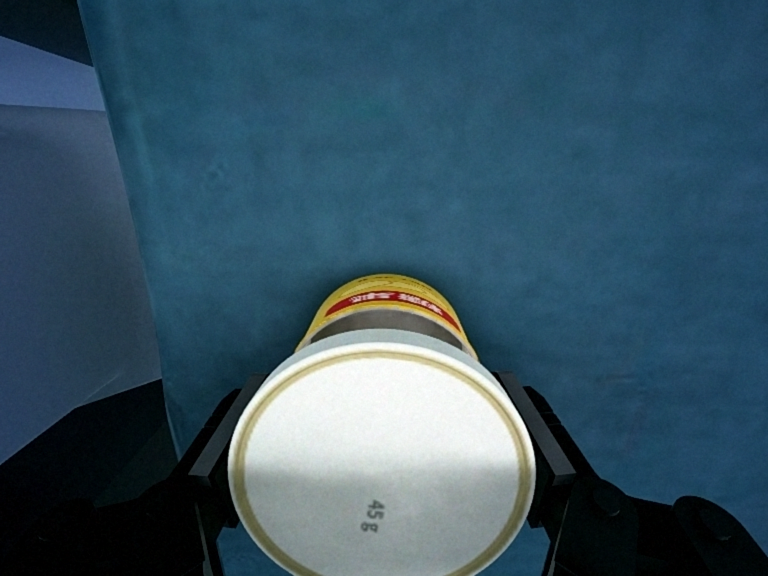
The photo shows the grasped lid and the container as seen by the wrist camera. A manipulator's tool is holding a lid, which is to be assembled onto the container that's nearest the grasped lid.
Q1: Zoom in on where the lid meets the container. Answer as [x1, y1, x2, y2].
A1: [260, 146, 690, 576]
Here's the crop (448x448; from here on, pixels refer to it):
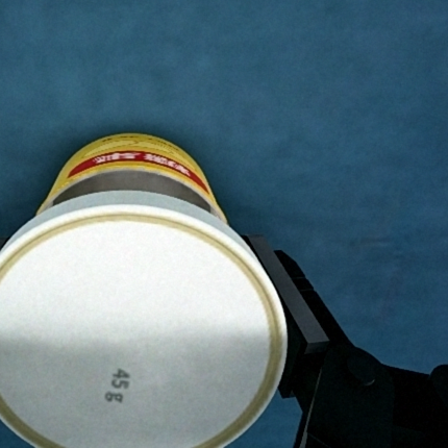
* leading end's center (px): (126, 326)
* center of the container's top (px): (129, 262)
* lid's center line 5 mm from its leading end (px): (126, 341)
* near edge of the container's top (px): (132, 164)
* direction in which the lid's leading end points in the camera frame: [0.02, -0.24, 0.97]
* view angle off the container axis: 37 degrees
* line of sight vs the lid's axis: 41 degrees
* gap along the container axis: 31 mm
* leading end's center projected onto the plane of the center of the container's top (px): (129, 253)

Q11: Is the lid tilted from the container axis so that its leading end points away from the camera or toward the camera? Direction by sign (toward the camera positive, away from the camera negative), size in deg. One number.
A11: -5

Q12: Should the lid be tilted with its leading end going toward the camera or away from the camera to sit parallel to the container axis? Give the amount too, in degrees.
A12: toward, 5 degrees

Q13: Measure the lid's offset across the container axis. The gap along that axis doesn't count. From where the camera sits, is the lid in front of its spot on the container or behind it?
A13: in front

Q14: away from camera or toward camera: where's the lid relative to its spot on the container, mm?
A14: toward camera, 3 mm
